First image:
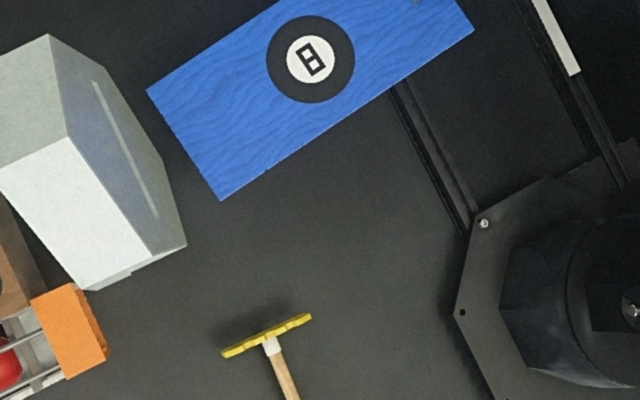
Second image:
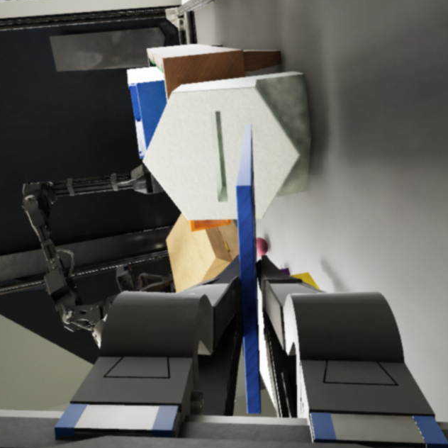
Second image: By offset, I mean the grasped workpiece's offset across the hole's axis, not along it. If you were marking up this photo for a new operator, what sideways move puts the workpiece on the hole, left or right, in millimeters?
Left, 30.1 mm

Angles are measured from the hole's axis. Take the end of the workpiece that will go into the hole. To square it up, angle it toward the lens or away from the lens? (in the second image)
Toward the lens
